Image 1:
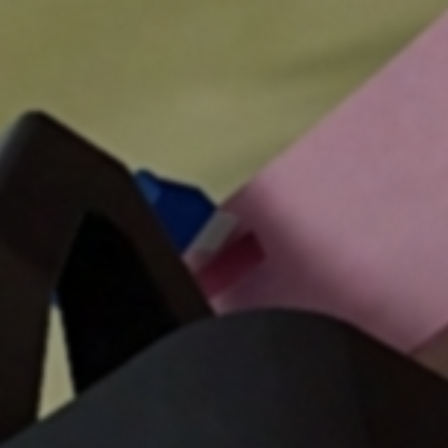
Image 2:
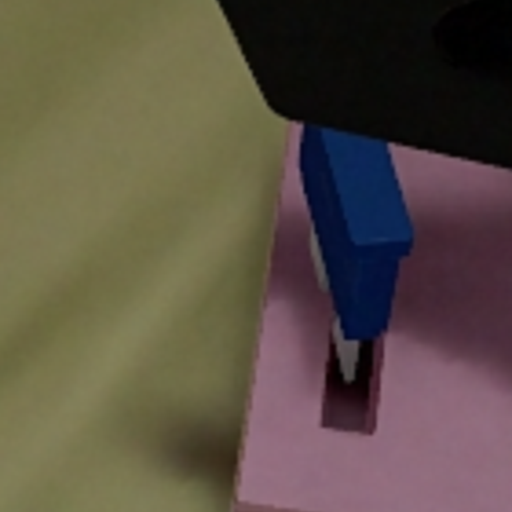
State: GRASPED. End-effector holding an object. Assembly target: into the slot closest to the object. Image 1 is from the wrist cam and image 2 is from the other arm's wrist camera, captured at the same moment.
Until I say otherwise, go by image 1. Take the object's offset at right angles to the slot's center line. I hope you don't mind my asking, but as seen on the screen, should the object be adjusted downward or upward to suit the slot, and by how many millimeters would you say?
Downward, 3 mm
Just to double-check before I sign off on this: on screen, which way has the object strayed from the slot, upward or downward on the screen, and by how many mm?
Upward, 3 mm
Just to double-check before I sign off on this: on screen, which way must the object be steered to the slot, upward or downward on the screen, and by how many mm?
Downward, 3 mm
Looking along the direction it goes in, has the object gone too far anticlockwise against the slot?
Yes
